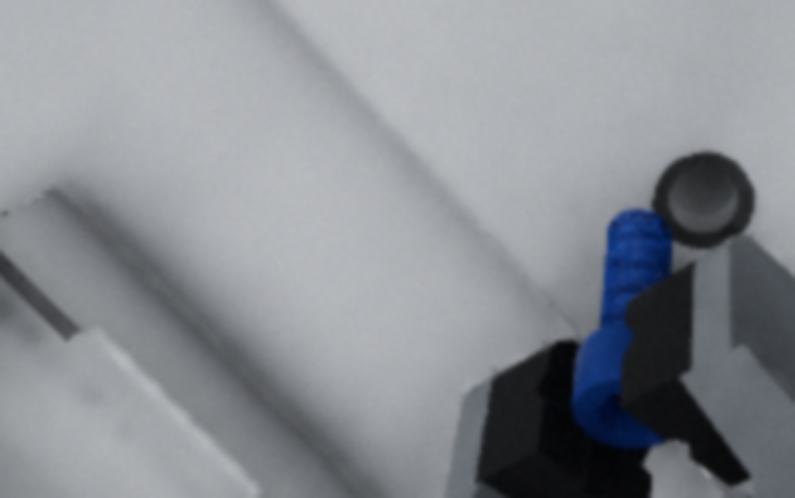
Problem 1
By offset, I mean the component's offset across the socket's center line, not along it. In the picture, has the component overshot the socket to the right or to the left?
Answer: It has overshot to the left.

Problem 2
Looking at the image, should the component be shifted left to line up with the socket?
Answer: No

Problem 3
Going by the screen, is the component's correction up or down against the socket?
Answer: The correction is up on the screen.

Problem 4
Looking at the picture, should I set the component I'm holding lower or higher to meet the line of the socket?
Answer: higher

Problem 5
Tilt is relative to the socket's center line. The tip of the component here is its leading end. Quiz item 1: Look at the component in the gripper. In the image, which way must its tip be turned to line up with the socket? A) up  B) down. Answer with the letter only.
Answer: B

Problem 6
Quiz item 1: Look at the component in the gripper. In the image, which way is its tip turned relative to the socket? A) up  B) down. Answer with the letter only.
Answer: A

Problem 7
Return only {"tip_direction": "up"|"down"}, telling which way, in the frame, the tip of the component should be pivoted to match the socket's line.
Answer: {"tip_direction": "down"}
